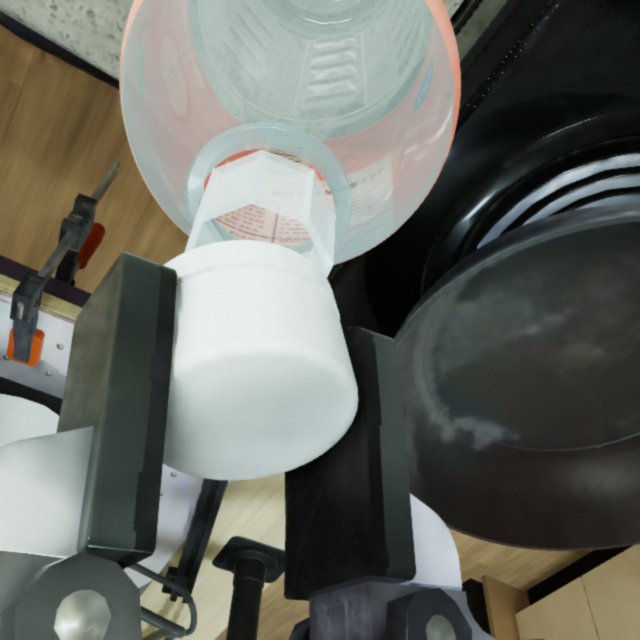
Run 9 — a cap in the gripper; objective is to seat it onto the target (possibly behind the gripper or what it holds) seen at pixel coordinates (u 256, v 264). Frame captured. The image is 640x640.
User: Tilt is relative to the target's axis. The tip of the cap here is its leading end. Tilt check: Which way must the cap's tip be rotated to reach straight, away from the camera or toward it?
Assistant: The tip must be rotated 3° away from the camera.
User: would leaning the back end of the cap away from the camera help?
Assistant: no
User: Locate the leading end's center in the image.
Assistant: [236, 318]
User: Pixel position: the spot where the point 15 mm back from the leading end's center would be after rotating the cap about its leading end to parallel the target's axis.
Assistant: [222, 385]
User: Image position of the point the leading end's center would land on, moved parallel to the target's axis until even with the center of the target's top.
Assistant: [246, 271]
